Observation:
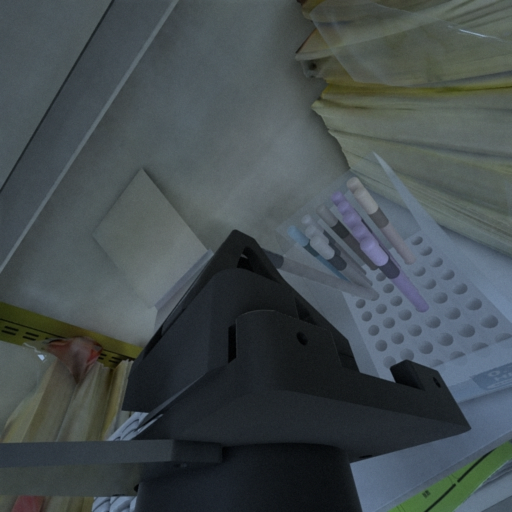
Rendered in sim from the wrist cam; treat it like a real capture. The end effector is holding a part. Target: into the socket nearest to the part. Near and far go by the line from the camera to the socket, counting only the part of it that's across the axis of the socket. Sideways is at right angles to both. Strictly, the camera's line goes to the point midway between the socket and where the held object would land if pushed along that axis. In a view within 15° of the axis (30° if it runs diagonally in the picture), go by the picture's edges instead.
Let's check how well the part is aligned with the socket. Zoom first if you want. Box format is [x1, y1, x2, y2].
[290, 240, 390, 340]
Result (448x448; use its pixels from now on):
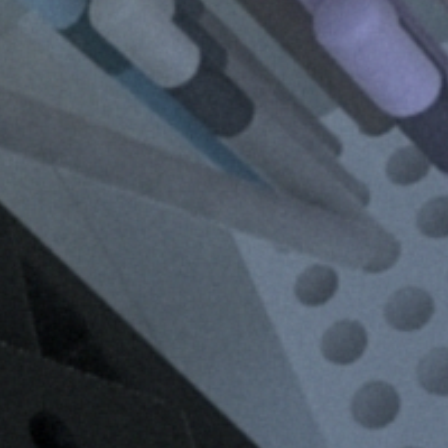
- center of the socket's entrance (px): [407, 307]
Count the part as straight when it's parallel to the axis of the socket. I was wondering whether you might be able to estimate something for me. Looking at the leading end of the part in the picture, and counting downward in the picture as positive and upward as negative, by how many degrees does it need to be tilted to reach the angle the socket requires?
+13°
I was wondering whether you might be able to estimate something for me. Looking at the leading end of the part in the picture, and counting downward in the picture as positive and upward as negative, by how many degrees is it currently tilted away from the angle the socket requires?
-13°
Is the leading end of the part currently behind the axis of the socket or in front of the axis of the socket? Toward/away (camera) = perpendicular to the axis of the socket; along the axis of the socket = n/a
behind
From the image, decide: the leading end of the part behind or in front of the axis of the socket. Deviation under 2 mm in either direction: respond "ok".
behind
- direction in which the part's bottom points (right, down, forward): [0.80, 0.29, 0.53]
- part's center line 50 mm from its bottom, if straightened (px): [214, 121]
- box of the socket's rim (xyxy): [381, 283, 433, 331]
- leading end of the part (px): [356, 248]
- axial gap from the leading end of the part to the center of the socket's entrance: 19.0 mm
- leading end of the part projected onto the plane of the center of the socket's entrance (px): [400, 288]
